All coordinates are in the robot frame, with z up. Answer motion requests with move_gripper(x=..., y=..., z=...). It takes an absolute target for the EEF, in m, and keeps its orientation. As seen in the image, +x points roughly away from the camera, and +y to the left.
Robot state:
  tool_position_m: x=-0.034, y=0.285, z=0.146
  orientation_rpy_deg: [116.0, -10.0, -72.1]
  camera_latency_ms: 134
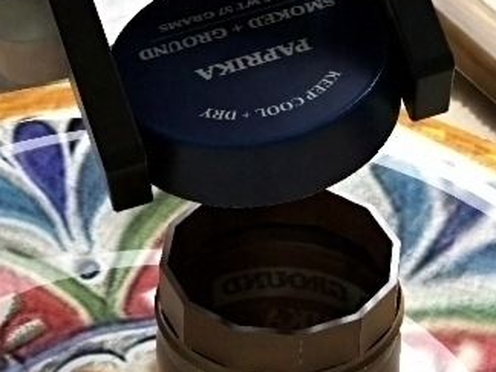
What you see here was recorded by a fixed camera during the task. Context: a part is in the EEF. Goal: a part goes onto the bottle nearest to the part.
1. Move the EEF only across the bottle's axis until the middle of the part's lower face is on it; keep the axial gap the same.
move_gripper(x=-0.040, y=0.280, z=0.146)
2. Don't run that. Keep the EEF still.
move_gripper(x=-0.034, y=0.285, z=0.146)
